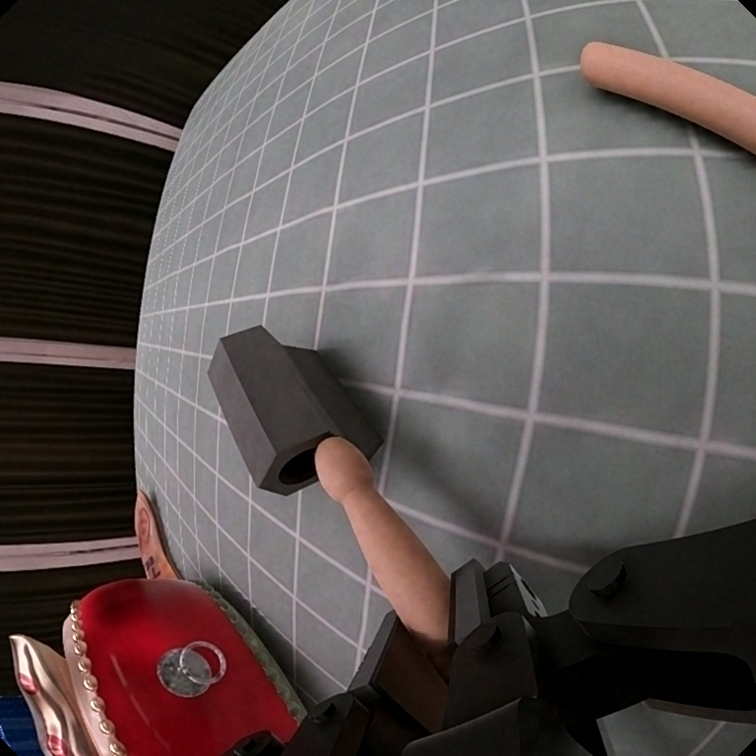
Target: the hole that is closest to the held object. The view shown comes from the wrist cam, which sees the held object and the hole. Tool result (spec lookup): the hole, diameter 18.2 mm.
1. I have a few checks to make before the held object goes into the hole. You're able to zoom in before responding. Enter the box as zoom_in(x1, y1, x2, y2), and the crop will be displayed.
zoom_in(150, 330, 450, 630)
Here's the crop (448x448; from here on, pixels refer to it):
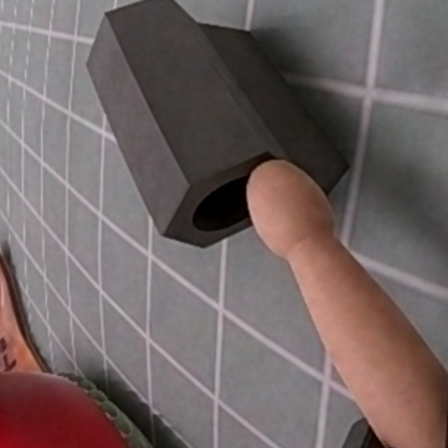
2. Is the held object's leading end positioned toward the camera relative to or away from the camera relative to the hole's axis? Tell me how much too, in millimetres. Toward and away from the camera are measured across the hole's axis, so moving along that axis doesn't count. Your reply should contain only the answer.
Toward, 8.1 mm
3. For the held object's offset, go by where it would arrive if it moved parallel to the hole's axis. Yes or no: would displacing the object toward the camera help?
No
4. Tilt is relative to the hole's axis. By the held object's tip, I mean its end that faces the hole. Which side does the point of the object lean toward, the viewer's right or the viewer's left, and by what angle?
The viewer's right, 3°
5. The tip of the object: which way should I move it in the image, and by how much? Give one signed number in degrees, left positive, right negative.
3°
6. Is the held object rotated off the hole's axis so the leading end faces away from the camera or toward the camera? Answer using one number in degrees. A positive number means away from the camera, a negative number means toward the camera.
0
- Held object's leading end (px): (264, 168)
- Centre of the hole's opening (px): (232, 204)
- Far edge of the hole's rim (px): (243, 219)
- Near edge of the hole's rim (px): (219, 186)
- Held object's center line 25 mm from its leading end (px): (330, 278)
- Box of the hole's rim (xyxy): [192, 175, 271, 231]
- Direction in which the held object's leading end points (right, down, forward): [-0.51, -0.68, 0.53]
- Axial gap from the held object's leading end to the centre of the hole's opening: 1.1 mm
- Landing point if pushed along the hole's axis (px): (261, 164)
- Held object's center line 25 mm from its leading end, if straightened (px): (337, 274)
